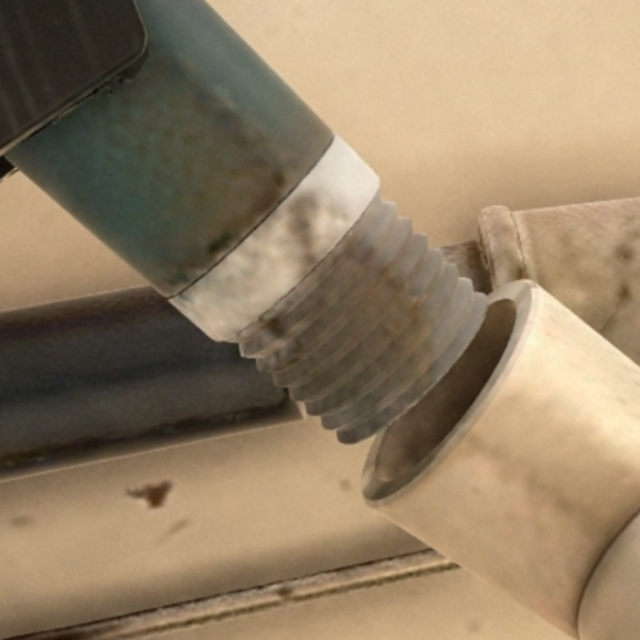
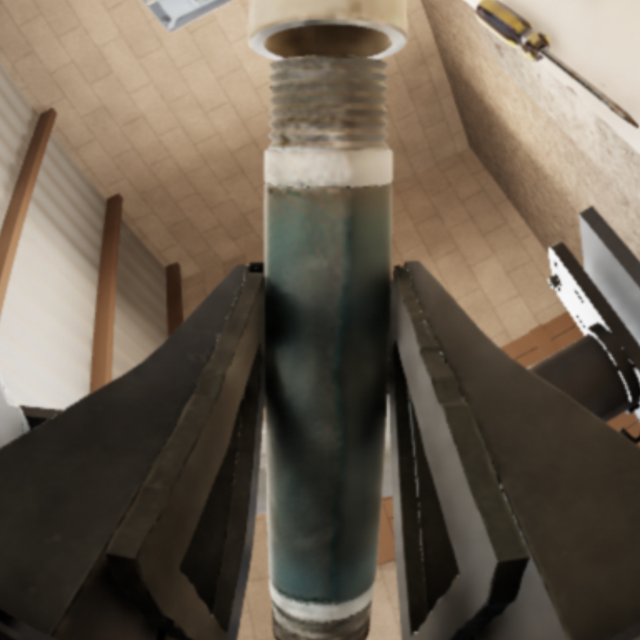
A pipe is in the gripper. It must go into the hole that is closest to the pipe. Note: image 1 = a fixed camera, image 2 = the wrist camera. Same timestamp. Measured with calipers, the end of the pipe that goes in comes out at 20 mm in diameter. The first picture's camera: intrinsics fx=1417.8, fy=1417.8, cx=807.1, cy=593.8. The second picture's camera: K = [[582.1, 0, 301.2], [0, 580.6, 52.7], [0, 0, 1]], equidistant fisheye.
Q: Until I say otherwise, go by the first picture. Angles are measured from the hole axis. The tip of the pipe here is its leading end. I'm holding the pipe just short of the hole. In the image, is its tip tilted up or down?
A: Down

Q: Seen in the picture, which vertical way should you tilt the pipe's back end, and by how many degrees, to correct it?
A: Down, 7.5°

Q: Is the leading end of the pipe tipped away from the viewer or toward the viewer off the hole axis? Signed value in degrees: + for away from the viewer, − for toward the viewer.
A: 0.0
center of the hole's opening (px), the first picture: (444, 388)
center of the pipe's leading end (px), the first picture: (414, 369)
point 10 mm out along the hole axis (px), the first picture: (358, 325)
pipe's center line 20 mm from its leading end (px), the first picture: (249, 213)
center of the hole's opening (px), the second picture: (327, 45)
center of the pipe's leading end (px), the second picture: (328, 64)
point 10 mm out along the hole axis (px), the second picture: (328, 102)
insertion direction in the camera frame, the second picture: [0.00, -0.96, 0.28]
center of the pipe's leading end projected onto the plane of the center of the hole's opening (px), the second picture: (328, 44)
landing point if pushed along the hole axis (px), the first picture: (443, 390)
